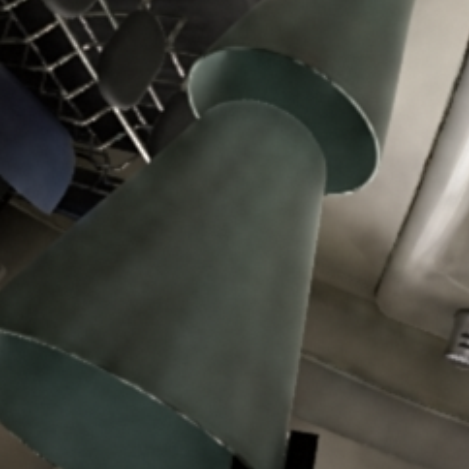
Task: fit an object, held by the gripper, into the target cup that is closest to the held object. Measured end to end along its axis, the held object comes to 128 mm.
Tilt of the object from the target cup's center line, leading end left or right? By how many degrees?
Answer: 1 degree left

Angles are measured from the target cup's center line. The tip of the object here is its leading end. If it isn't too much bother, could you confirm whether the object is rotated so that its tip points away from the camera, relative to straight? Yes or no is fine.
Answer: Yes

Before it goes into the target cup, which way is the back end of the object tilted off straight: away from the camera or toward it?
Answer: The back end is tilted 22° toward the camera.
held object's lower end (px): (256, 160)
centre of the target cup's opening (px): (279, 128)
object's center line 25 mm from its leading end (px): (235, 198)
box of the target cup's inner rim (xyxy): [190, 48, 376, 193]
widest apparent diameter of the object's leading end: 138 px
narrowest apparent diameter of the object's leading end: 109 px
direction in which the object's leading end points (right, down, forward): [0.34, -0.56, 0.75]
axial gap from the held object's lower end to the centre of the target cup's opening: 19.3 mm
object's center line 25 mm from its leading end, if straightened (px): (226, 210)
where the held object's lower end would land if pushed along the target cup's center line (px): (277, 126)
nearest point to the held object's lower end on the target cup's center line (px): (258, 162)
